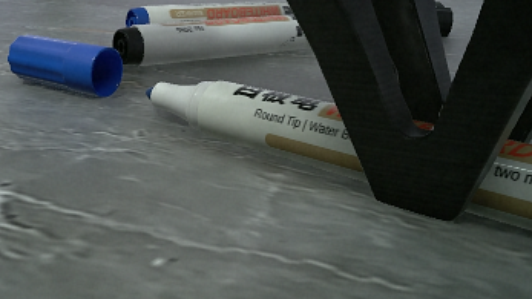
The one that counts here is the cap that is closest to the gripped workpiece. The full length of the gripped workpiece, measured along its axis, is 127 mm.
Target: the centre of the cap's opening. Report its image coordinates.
(107, 72)

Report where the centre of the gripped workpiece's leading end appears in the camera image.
(146, 92)

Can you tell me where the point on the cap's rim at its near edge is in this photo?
(92, 69)

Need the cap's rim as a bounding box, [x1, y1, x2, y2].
[92, 50, 121, 94]

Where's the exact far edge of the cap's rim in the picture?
(120, 75)

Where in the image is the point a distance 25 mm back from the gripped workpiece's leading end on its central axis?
(220, 110)

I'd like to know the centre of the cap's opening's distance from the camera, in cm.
18.4 cm

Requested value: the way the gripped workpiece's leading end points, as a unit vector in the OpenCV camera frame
[-0.71, -0.27, 0.65]

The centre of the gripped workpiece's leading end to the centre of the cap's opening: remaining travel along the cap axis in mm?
17.3 mm

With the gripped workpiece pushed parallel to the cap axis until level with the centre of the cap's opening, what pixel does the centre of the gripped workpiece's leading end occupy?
(97, 81)

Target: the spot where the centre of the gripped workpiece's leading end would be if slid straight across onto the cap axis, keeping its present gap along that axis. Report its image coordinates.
(156, 82)

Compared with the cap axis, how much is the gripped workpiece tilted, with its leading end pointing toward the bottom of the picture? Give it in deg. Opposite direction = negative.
-2

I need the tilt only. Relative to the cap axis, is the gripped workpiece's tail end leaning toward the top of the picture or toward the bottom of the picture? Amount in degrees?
down, 2°

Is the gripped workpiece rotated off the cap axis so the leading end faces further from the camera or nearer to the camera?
further

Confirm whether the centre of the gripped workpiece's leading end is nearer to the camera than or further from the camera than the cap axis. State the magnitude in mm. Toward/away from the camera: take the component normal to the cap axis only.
nearer, 3.5 mm

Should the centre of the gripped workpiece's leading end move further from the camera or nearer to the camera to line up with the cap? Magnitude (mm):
further, 3.5 mm
